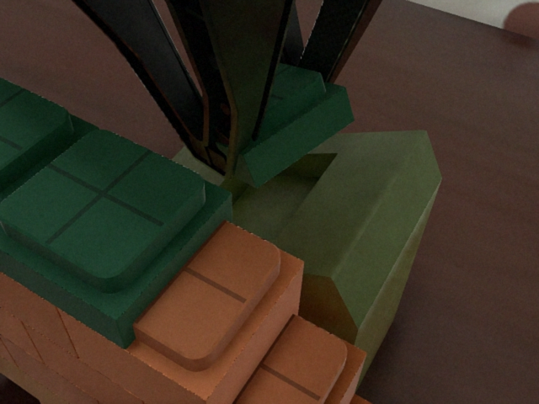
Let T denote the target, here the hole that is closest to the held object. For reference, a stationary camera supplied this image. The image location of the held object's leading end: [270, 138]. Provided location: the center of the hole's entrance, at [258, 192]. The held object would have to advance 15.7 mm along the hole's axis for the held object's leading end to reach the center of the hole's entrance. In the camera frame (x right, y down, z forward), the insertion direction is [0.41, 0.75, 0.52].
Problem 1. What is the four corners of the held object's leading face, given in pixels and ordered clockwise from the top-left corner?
[192, 154], [281, 97], [355, 120], [256, 188]
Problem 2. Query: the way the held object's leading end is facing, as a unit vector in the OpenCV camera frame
[0.31, 0.78, 0.55]
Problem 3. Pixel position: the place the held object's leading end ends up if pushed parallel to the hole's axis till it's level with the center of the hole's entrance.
[293, 184]
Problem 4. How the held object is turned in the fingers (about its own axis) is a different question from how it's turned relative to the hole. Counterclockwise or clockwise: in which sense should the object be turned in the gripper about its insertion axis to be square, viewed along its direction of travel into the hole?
Counterclockwise
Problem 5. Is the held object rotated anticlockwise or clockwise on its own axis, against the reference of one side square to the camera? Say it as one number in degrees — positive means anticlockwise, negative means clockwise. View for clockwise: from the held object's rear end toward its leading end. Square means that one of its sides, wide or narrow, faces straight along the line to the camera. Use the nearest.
27
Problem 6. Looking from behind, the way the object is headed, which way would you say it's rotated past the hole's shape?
Clockwise.
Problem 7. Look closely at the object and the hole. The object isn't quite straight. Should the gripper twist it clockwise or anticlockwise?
anticlockwise
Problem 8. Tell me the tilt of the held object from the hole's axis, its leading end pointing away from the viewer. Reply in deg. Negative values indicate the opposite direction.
2
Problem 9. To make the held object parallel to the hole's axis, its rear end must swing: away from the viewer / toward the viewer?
away
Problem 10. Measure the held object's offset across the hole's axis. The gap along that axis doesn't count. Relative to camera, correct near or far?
Far
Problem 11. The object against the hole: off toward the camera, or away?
toward the camera
